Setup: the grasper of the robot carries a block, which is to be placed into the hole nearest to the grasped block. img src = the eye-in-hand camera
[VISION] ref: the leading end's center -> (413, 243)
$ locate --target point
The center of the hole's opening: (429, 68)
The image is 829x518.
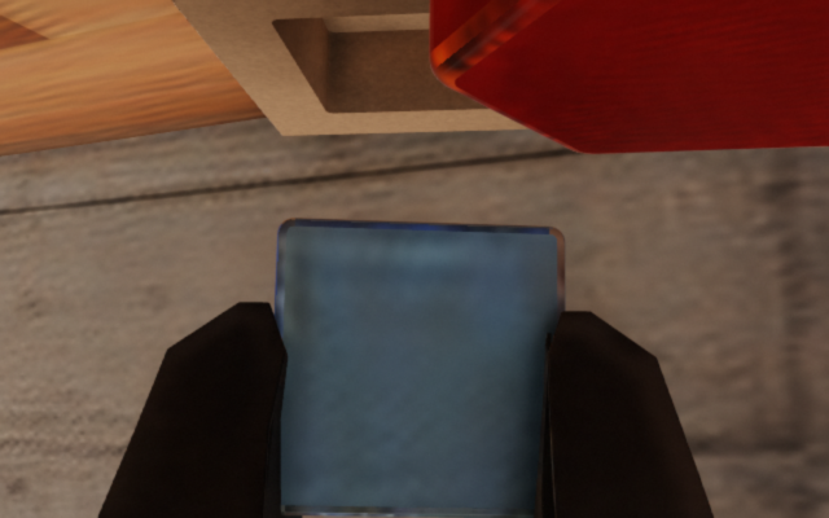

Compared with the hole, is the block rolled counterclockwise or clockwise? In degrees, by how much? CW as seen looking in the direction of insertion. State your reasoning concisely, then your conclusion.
Across its leading end, its midline runs from (286, 239) to (538, 247)
Matched to the hole, that would run from (289, 243) to (541, 244)
So it's rolled about 10° clockwise
=> 10° clockwise
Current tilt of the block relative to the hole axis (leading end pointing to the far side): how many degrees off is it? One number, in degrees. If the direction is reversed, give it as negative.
-1
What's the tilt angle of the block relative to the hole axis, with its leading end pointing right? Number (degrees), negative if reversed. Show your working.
Leading end at (413, 243)
20 mm back along its center line: (409, 417)
If it were straight, that would be at (412, 417)
The difference has a component of 2.4 px left
At about 8.81 px/mm, that's 2.4 / 8.81 = 0.3 mm
Its rear end leans asin(0.3 / 20) = 1° that way, so its leading end points right
=> 1
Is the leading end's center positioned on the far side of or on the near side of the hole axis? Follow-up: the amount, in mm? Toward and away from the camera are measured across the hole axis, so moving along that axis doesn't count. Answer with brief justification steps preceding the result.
Leading end at (413, 243), hole at (429, 68)
Gap along the axis ≈ 26.3 mm
Pushed straight in, it lands at (415, 31)
Its miss has a component of 36.9 px to the near side
Scale that way ≈ 3.02 px/mm
Offset = 36.9 / 3.02 = 12.2 mm
=> 12.2 mm to the near side
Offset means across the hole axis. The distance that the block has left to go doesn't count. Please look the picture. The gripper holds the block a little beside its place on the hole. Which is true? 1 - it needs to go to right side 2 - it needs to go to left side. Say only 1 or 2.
1
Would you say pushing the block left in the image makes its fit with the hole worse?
Yes
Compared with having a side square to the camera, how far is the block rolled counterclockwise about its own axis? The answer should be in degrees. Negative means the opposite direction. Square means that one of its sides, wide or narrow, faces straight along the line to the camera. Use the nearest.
-4
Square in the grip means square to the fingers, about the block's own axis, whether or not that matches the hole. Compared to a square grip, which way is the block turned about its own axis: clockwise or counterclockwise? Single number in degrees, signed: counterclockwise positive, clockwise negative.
-6
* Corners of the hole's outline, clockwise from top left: (269, 19), (567, 7), (556, 106), (327, 113)
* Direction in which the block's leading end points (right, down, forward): [0.02, -0.99, 0.15]
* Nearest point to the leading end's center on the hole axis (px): (429, 261)
